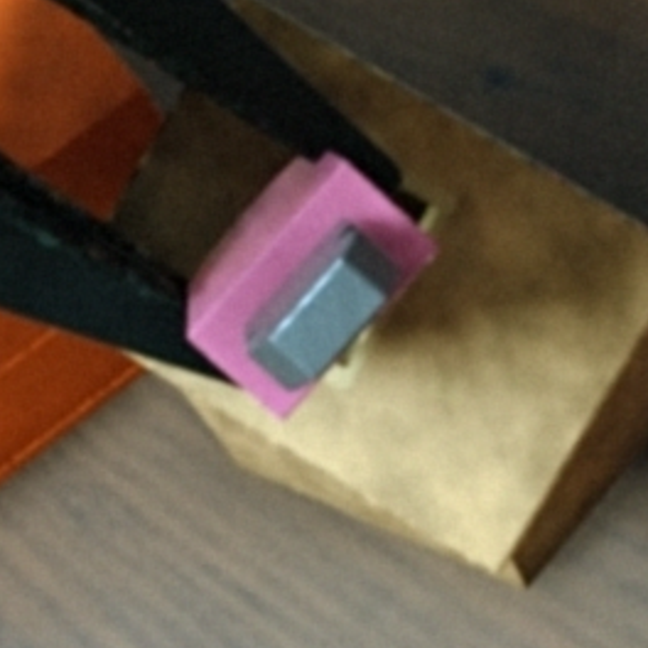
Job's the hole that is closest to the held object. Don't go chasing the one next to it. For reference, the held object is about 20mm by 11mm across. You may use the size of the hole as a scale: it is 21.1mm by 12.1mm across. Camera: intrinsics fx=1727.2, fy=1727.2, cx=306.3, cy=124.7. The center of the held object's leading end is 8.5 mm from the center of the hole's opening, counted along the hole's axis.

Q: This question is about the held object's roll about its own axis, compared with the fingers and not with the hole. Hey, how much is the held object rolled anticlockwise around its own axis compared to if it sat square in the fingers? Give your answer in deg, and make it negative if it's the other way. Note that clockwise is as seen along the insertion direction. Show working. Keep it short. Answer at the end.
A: Across its leading end, its midline runs from [255, 275] to [319, 204]
Square in the fingers, that would run from [261, 280] to [313, 199]
So it's rolled about 10° clockwise
Answer: -10
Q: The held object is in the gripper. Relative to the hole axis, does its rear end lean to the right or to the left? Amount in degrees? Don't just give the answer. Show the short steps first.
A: Leading end at [287, 240]
50 mm back along its center line: [319, 303]
If it were straight, that would be at [246, 300]
The difference has a component of 73.6 px to the right
At about 12.47 px/mm, that's 73.6 / 12.47 = 5.9 mm
Its rear end leans asin(5.9 / 50) = 7° that way, so its leading end points to the left
Answer: 7° right
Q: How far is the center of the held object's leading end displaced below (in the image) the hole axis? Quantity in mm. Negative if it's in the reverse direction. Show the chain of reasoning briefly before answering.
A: Leading end at [287, 240], hole at [346, 263]
Gap along the axis ≈ 8.5 mm
Pushed straight in, it lands at [292, 233]
Its miss has a component of 29.9 px toward the top of the picture
Scale that way ≈ 8.77 px/mm
Offset = 29.9 / 8.77 = 3.4 mm
Answer: -3.4
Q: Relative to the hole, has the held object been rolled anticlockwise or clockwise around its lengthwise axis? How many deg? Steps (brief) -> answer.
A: Across its leading end, its midline runs from [255, 275] to [319, 204]
Matched to the hole, that would run from [263, 281] to [311, 198]
So it's rolled about 12° clockwise
Answer: 12° clockwise
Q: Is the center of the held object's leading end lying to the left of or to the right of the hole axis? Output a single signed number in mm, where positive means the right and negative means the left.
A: -6.2
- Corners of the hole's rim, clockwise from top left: [348, 156], [440, 210], [345, 369], [254, 315]
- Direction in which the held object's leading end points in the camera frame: [-0.06, -0.03, 1.00]
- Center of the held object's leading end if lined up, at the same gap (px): [344, 271]
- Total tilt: 7°
